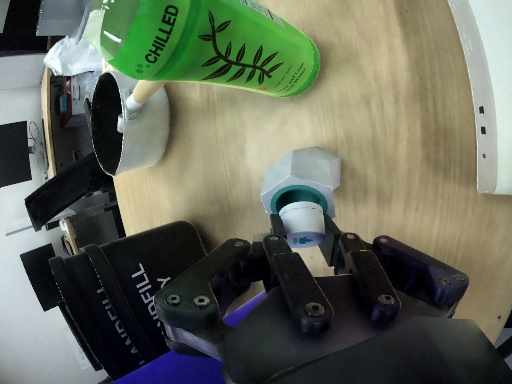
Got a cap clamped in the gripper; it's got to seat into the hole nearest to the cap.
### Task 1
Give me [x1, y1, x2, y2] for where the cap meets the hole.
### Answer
[250, 150, 350, 250]
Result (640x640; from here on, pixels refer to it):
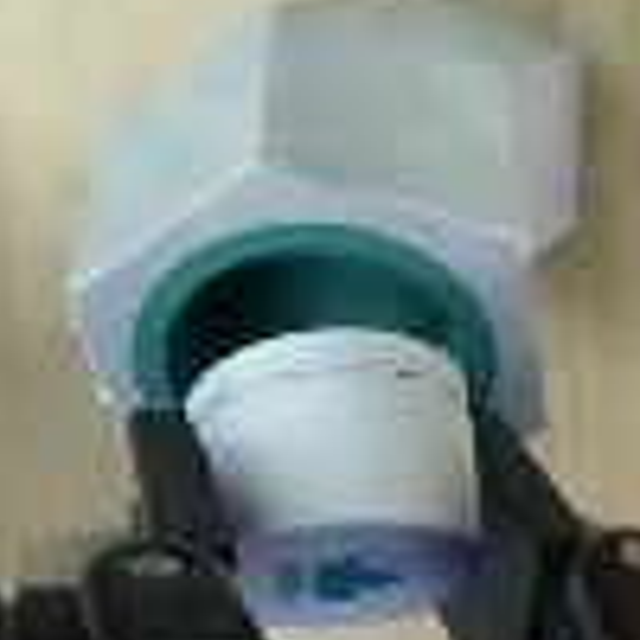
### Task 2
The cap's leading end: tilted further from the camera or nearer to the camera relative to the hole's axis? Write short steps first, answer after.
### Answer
If it were straight, the cap would be seen about 45° from end-on
It's seen about 62° from end-on
Its tail end leans 62 - 45 = 17° further from the camera, so its leading end points nearer to the camera
So: nearer
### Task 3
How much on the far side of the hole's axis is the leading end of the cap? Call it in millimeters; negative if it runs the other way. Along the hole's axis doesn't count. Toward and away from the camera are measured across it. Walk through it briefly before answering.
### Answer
Leading end at (325, 400), hole at (313, 367)
Gap along the axis ≈ 8.0 mm
Pushed straight in, it lands at (328, 348)
Its miss has a component of 19.3 px nearer to the camera
Scale that way ≈ 6.51 px/mm
Offset = 19.3 / 6.51 = 3.0 mm
So: -3.0
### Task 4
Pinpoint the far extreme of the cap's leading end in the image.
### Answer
(316, 462)
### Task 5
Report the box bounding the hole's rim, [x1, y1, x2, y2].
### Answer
[164, 251, 462, 468]
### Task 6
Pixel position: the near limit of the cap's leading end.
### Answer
(336, 327)
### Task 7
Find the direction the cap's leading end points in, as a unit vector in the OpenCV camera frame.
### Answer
[0.02, -0.83, 0.55]
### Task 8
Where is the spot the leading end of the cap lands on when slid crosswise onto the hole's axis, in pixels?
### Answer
(309, 419)
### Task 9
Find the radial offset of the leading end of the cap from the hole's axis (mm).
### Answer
3.4
